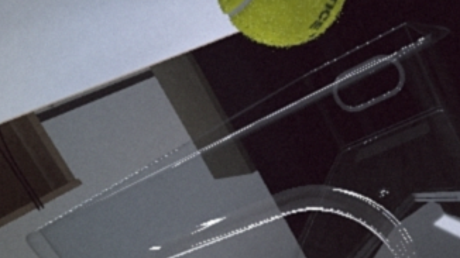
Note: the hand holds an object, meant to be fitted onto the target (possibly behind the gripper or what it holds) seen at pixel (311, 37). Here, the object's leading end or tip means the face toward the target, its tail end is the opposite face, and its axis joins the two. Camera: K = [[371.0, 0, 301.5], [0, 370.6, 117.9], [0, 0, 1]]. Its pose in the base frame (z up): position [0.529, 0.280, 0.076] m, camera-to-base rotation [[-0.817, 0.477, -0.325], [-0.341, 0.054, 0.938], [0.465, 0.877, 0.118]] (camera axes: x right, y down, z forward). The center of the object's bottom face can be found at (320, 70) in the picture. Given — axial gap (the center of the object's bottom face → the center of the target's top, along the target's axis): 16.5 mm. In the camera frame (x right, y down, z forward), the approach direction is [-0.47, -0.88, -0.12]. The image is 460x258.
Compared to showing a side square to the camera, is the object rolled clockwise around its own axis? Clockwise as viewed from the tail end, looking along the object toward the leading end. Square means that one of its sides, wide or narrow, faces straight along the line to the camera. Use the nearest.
no
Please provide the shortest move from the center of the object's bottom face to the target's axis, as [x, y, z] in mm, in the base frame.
[-5.3, 3.3, 0.0]
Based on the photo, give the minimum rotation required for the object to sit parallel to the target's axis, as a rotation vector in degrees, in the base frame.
[0, 0, 0]
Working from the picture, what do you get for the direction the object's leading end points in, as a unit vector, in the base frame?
[-0.01, 0.01, -1.00]
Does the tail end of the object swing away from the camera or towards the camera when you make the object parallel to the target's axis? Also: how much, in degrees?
0 degrees
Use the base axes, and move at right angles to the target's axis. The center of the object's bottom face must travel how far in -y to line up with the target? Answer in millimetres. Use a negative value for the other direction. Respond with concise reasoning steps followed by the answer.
Move right ≈ 3.3 mm, along [-0.90, -0.43, 0.00]
Move away from the camera ≈ 5.3 mm, along [-0.43, 0.90, 0.00]
y: 3.3 × -0.43 + 5.3 × 0.9 = 3.4 mm
Answer: -3.4
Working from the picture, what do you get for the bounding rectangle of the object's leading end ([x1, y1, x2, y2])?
[6, 20, 454, 246]
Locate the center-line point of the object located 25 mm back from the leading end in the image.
(343, 114)
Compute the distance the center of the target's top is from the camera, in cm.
19.0 cm
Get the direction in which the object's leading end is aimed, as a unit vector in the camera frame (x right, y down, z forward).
[-0.46, -0.88, -0.11]
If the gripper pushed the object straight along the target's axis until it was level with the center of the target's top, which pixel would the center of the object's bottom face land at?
(305, 39)
